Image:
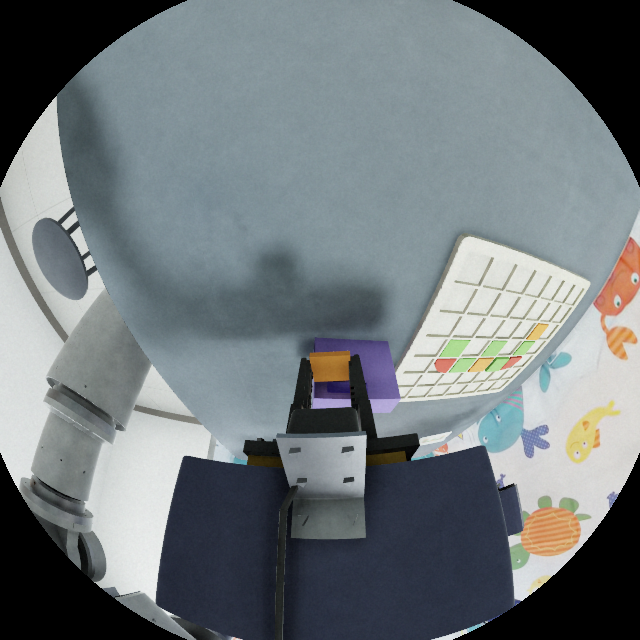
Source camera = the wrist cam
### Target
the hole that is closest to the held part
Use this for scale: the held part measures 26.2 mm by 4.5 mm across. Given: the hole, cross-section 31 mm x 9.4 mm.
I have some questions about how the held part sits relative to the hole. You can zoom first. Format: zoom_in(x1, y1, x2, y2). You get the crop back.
zoom_in(290, 310, 420, 440)
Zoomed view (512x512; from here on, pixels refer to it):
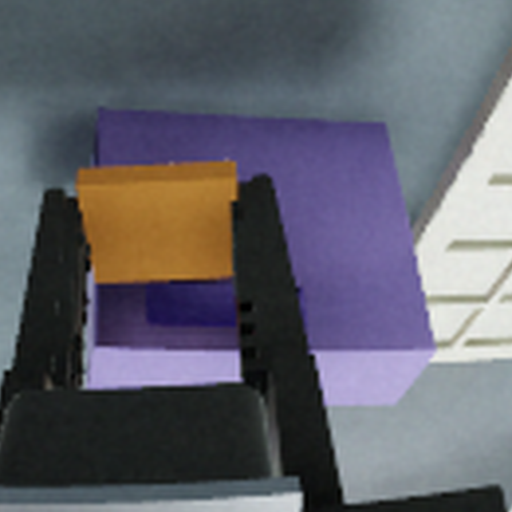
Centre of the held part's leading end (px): (166, 271)
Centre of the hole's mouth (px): (227, 305)
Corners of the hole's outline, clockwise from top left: (145, 282), (303, 286), (308, 327), (146, 324)
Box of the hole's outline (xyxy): [145, 282, 308, 327]
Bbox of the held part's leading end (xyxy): [94, 258, 239, 283]
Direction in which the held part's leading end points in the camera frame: [0.10, 0.78, 0.61]
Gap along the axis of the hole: 0.0085 m
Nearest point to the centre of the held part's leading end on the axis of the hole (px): (235, 282)
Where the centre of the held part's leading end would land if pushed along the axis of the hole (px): (160, 294)

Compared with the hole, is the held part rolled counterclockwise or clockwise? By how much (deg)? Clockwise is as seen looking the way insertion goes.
Clockwise, 2°

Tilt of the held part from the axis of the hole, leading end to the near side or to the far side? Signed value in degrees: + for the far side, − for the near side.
-3

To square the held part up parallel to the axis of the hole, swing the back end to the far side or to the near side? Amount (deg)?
Near side, 3°
